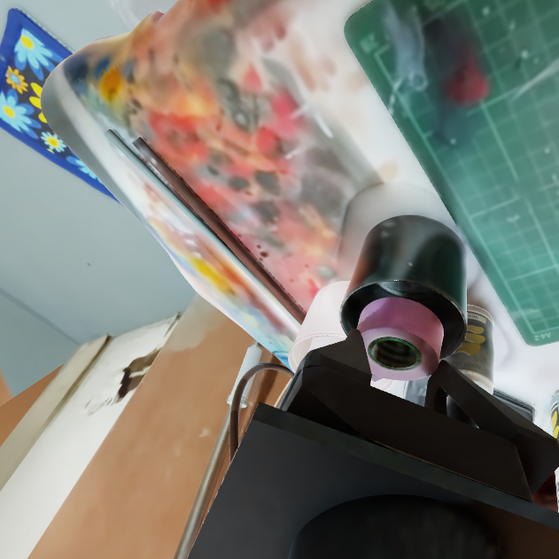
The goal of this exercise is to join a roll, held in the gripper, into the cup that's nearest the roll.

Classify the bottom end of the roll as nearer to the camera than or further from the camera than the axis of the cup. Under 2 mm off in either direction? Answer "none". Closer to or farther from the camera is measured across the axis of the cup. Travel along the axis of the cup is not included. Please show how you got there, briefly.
Leading end at (401, 326), cup at (402, 326)
Gap along the axis ≈ 4.4 mm
Pushed straight in, it lands at (402, 319)
Its miss has a component of 6.7 px nearer to the camera
Scale that way ≈ 1.28 px/mm
Offset = 6.7 / 1.28 = 5.2 mm
=> Nearer
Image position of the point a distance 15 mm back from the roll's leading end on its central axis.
(395, 350)
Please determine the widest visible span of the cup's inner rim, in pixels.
124 px
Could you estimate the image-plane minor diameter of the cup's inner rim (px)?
79 px
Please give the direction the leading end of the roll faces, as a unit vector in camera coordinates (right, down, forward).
[0.17, -0.74, 0.66]
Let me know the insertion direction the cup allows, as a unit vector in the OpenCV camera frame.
[0.14, -0.73, 0.67]
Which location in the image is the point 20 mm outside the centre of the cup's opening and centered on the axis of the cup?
(396, 358)
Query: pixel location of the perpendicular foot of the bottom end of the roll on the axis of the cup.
(400, 333)
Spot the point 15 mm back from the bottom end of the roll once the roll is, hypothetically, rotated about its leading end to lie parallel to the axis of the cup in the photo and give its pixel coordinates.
(396, 350)
